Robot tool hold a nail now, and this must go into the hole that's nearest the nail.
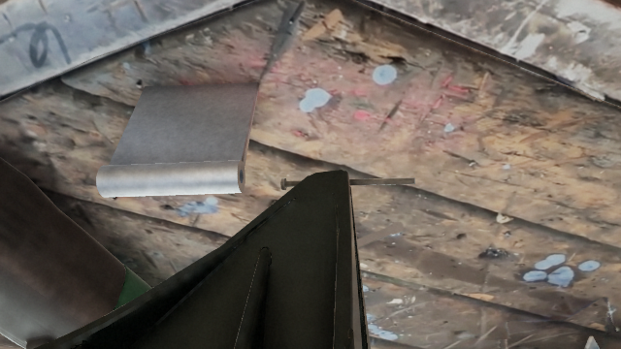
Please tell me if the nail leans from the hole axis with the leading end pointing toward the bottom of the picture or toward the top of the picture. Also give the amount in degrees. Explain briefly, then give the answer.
Leading end at (282,184)
30 mm back along its center line: (376,181)
If it were straight, that would be at (376,181)
The difference has a component of 0.7 px toward the bottom of the picture
At about 3.22 px/mm, that's 0.7 / 3.22 = 0.2 mm
Its tail end leans asin(0.2 / 30) = 0° that way
So: 0 degrees

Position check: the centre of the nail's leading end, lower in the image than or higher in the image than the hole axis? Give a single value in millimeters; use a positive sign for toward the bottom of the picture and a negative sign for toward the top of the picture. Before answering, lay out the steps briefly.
Leading end at (282,184), hole at (241,176)
Gap along the axis ≈ 14.1 mm
Pushed straight in, it lands at (239,185)
Its miss has a component of 9.3 px toward the bottom of the picture
Scale that way ≈ 3.06 px/mm
Offset = 9.3 / 3.06 = 3.0 mm
So: 3.0

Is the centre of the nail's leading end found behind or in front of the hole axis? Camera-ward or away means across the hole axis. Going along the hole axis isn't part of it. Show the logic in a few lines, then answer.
Leading end at (282,184), hole at (241,176)
Gap along the axis ≈ 14.1 mm
Pushed straight in, it lands at (239,185)
Its miss has a component of 2.3 px toward the viewer
Scale that way ≈ 0.76 px/mm
Offset = 2.3 / 0.76 = 3.0 mm
So: in front
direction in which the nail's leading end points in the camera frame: [-0.97, 0.03, 0.23]
